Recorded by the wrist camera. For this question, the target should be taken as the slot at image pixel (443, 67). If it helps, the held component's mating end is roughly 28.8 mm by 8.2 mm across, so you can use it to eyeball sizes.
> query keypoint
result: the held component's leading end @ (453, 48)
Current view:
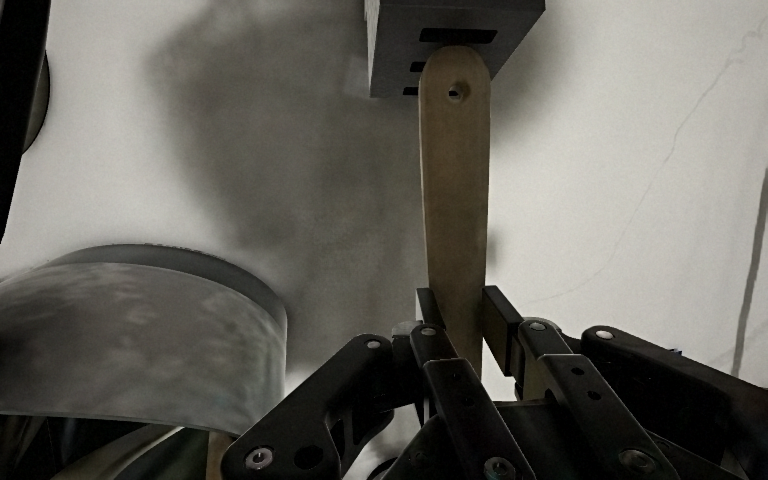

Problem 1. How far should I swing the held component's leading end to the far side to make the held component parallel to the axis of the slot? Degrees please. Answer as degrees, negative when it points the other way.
11
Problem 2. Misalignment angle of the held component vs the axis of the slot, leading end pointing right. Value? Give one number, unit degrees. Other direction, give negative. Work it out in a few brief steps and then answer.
Leading end at (453, 48)
50 mm back along its center line: (454, 172)
If it were straight, that would be at (458, 169)
The difference has a component of 4.0 px left
At about 2.49 px/mm, that's 4.0 / 2.49 = 1.6 mm
Its back end leans asin(1.6 / 50) = 2° that way, so its leading end points right
=> 2
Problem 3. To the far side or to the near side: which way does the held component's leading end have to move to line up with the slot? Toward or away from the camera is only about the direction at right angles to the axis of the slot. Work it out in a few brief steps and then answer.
Leading end at (453, 48), slot at (443, 67)
Gap along the axis ≈ 0.9 mm
Pushed straight in, it lands at (453, 45)
Its miss has a component of 20.2 px to the near side
Scale that way ≈ 1.26 px/mm
Offset = 20.2 / 1.26 = 16.0 mm
=> far side
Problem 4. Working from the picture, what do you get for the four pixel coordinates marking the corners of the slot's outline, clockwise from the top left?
(412, 61), (478, 63), (471, 73), (409, 72)
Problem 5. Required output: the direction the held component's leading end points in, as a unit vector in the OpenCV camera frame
[-0.03, -0.99, -0.12]
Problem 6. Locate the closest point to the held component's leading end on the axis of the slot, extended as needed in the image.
(443, 69)
